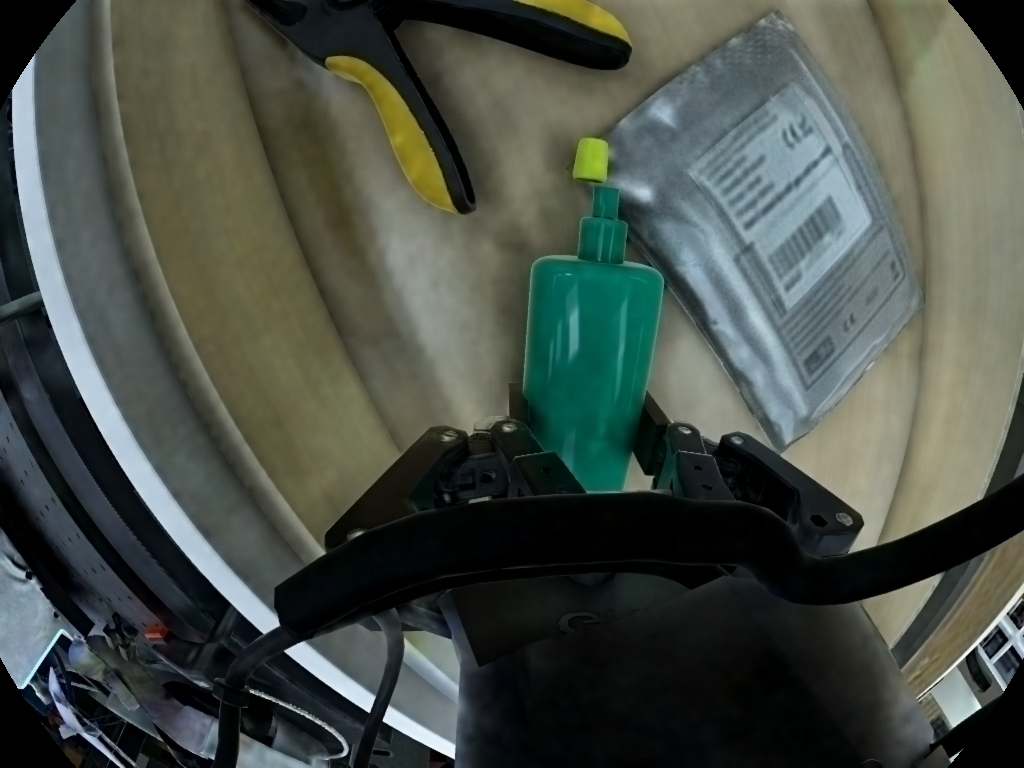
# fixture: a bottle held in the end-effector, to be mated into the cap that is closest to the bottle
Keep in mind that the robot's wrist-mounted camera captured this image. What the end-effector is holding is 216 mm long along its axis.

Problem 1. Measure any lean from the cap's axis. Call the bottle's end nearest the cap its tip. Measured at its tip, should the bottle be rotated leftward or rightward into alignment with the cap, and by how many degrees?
Rightward, 3.6°
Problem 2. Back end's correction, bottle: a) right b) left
b
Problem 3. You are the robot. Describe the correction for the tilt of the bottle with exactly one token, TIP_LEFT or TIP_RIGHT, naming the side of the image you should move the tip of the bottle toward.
TIP_RIGHT
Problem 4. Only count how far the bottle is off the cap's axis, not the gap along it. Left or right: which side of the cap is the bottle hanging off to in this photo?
right
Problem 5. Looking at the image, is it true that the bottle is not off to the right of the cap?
No
